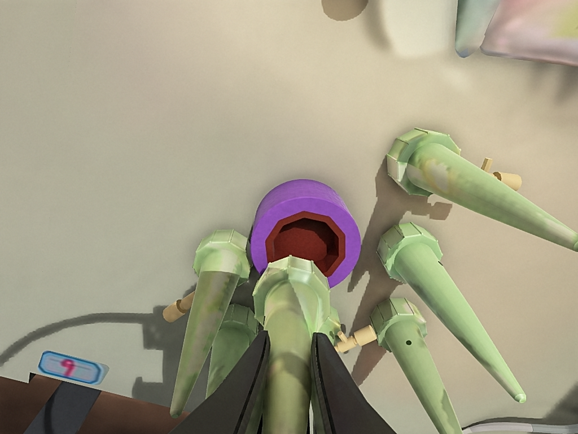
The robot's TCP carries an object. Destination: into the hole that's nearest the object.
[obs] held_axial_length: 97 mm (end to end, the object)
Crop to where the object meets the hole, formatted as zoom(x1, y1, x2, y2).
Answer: zoom(120, 94, 460, 434)
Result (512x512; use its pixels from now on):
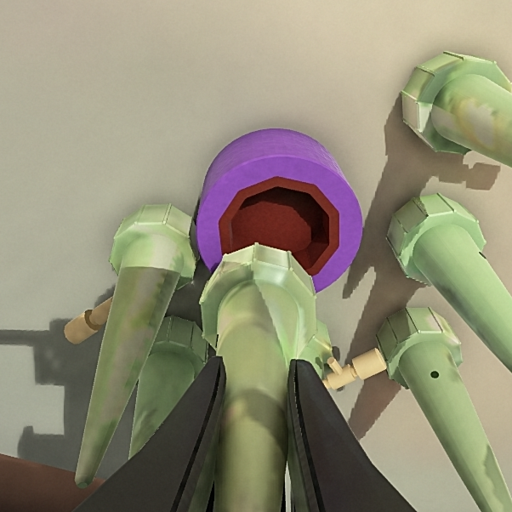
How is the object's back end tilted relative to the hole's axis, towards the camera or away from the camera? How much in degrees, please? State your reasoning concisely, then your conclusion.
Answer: If it were straight, the object would be seen about 36° from end-on
It's seen about 22° from end-on
Its back end leans 36 - 22 = 14° towards the camera, so its leading end points away from the camera
=> Towards, 14°
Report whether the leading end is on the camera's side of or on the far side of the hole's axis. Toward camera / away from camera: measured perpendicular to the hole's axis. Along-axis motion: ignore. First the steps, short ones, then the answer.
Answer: Leading end at (259, 294), hole at (279, 234)
Gap along the axis ≈ 16.6 mm
Pushed straight in, it lands at (257, 264)
Its miss has a component of 27.5 px away from the camera
Scale that way ≈ 2.67 px/mm
Offset = 27.5 / 2.67 = 10.3 mm
=> Far side
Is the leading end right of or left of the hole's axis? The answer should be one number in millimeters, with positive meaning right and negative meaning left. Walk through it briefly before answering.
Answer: Leading end at (259, 294), hole at (279, 234)
Gap along the axis ≈ 16.6 mm
Pushed straight in, it lands at (257, 264)
Its miss has a component of 25.0 px left
Scale that way ≈ 3.08 px/mm
Offset = 25.0 / 3.08 = 8.1 mm
=> -8.1
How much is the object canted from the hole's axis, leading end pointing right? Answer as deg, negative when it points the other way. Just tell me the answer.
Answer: 2
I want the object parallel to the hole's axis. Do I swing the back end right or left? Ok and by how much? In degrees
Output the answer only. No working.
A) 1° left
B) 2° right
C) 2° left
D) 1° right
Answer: B
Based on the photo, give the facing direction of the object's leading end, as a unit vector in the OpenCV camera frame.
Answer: [0.03, -0.16, 0.99]
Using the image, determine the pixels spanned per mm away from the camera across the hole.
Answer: 2.7
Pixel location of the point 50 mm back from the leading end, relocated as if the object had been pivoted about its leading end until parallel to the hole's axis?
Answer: (270, 449)
